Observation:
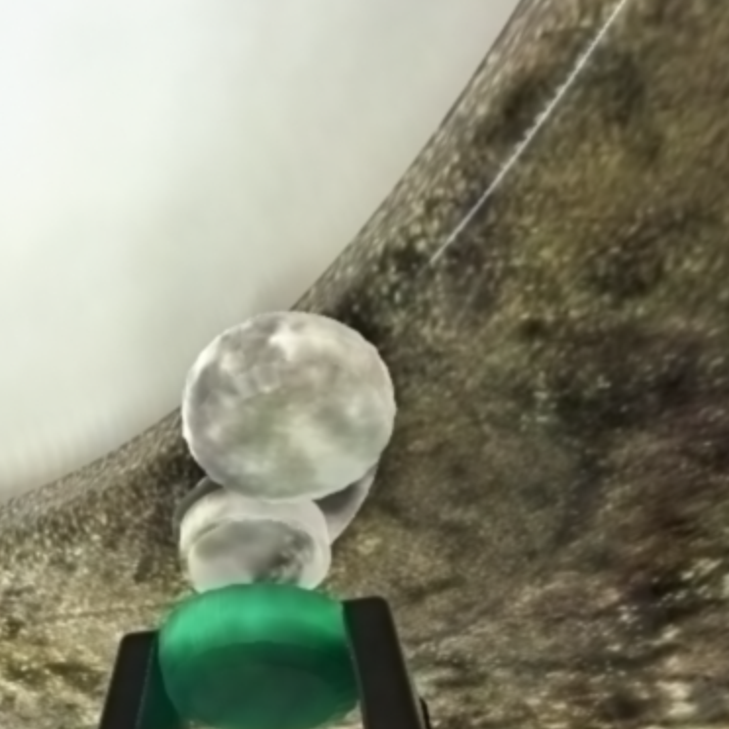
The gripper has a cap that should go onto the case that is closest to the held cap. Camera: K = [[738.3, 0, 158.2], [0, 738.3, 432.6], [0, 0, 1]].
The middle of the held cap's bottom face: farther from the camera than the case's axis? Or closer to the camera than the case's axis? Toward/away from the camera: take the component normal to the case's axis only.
closer

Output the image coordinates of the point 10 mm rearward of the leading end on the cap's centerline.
(262, 701)

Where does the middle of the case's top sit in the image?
(254, 564)

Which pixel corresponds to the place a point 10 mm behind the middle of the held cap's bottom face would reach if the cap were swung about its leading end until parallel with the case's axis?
(263, 701)

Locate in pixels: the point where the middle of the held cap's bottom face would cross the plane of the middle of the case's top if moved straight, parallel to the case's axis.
(253, 551)

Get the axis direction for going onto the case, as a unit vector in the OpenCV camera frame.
[0.04, -0.67, 0.74]

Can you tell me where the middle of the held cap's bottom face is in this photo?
(259, 641)

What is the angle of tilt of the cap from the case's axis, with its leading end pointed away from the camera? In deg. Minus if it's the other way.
0

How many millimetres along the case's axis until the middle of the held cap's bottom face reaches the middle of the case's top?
18.0 mm
